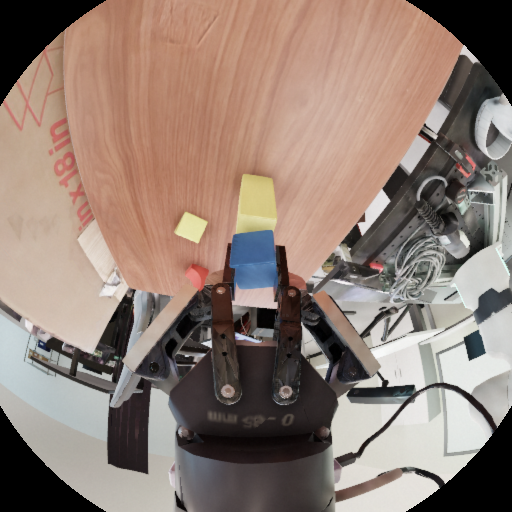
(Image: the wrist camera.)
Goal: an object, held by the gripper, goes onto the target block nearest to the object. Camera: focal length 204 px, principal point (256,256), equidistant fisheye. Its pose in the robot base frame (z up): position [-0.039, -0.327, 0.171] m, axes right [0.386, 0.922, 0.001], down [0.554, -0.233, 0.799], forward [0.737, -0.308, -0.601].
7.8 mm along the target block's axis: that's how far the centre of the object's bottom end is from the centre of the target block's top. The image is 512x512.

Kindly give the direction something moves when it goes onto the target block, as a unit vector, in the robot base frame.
[0.00, 0.00, -1.00]
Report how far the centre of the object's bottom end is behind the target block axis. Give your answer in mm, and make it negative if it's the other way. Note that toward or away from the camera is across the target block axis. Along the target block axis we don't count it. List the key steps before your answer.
Leading end at (255,244), target block at (255,231)
Gap along the axis ≈ 7.8 mm
Pushed straight on, it lands at (255,237)
Its miss has a component of 6.3 px away from the viewer
Scale that way ≈ 0.86 px/mm
Offset = 6.3 / 0.86 = 7.3 mm
Answer: +7.3
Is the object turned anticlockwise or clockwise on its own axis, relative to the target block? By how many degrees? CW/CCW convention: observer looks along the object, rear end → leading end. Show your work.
Across its leading end, its midline runs from (236,247) to (274,242)
Matched to the target block, that would run from (236,242) to (274,247)
So it's rolled about 19° anticlockwise
Answer: 19 deg anticlockwise
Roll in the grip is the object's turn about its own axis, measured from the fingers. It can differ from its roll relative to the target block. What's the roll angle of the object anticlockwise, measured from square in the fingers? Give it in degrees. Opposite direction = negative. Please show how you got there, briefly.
Across its leading end, its midline runs from (236,247) to (274,242)
Square in the fingers, that would run from (236,243) to (274,245)
So it's rolled about 13° anticlockwise
Answer: +13
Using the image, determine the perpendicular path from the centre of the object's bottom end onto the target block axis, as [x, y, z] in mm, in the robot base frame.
[-6.8, 2.6, 0.0]
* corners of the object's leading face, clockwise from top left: (232,233), (272,228), (276,255), (241,259)
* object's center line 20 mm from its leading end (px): (255,265)
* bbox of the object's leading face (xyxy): [232, 228, 276, 259]
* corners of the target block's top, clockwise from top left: (238,214), (278,220), (269,245), (234,241)
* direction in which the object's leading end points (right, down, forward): [0.00, -0.76, 0.65]
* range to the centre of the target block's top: 15.9 cm
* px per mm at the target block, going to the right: 1.3
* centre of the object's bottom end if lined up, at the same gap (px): (255,238)
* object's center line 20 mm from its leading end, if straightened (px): (255,266)
